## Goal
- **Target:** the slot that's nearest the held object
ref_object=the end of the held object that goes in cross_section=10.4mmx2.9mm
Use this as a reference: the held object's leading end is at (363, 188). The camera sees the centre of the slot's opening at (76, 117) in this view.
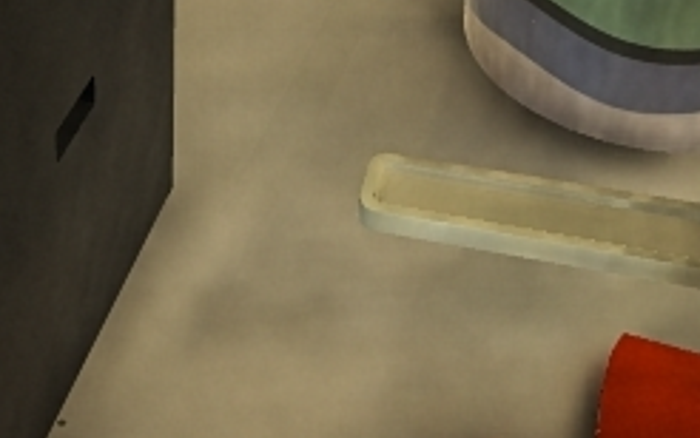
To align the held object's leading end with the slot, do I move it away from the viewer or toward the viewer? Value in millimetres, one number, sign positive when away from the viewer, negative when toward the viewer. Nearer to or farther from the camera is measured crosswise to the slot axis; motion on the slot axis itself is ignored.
+1

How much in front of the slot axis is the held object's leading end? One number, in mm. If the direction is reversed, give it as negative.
+1

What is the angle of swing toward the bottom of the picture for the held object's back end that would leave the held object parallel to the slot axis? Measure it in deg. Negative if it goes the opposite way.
+1.9

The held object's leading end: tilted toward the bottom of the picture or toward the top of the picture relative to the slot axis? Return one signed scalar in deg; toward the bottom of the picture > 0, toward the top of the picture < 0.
+1.9

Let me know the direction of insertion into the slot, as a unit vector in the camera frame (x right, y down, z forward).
[-0.98, -0.20, 0.09]

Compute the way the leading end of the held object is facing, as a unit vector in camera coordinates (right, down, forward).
[-0.98, -0.17, 0.08]

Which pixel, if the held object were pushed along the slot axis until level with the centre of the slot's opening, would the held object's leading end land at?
(70, 128)
